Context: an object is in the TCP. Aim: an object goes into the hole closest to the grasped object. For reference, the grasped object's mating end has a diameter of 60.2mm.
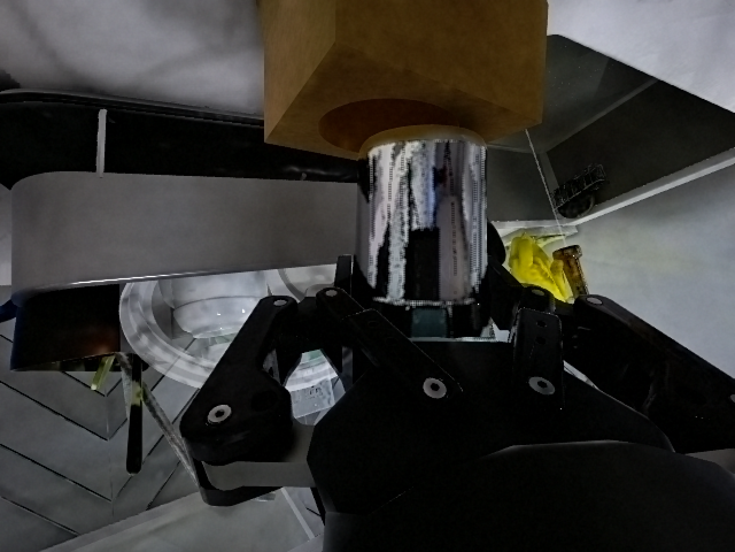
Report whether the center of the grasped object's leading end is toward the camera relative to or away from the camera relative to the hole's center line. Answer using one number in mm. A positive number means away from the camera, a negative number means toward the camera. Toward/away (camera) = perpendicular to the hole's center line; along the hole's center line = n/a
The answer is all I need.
-0.6
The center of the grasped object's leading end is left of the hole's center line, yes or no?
No
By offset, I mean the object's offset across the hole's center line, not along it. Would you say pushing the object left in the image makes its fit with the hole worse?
No
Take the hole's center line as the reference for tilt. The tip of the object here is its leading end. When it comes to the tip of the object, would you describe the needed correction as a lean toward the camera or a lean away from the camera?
Away
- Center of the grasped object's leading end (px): (420, 142)
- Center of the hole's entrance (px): (387, 133)
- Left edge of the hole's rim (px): (319, 134)
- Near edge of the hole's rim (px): (383, 98)
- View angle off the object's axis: 75°
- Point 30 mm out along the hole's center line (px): (385, 198)
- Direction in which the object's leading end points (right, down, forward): [0.00, -0.99, -0.13]
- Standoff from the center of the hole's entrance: 4.8 mm
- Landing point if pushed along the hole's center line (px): (421, 131)
